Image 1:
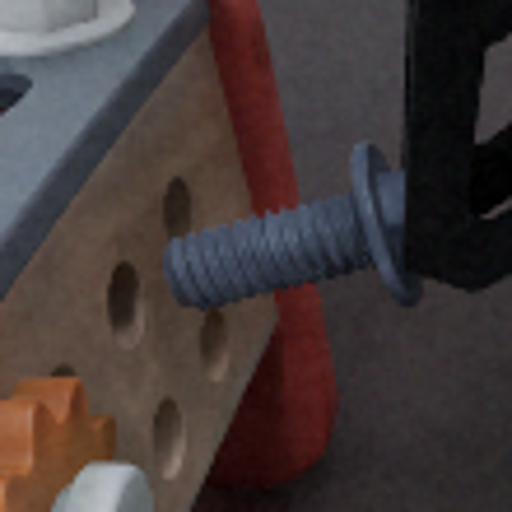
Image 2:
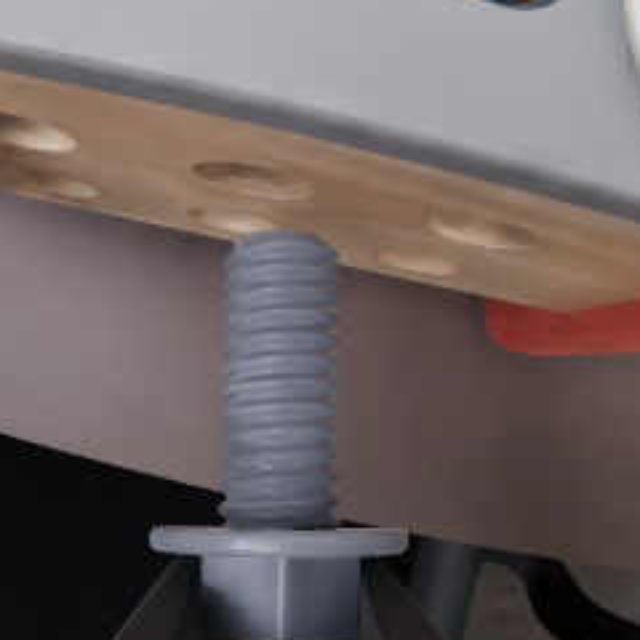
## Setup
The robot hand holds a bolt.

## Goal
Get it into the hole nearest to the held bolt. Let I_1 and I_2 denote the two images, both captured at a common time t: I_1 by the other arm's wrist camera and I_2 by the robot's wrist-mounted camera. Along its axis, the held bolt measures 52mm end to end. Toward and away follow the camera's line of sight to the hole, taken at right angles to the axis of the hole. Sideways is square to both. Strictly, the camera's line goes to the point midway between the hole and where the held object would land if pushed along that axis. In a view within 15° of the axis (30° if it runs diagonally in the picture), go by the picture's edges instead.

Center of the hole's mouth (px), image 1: (126, 305)
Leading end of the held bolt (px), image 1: (176, 275)
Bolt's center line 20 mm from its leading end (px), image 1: (279, 247)
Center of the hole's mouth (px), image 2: (253, 181)
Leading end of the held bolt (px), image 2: (285, 245)
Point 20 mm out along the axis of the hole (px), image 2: (224, 318)
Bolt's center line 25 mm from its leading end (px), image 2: (283, 426)
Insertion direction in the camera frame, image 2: [0.19, -0.97, 0.15]
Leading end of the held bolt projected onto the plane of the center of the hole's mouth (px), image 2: (296, 186)
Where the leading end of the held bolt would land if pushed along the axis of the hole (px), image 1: (133, 278)
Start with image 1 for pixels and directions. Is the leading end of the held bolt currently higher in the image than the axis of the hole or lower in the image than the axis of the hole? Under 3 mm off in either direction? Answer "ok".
Higher
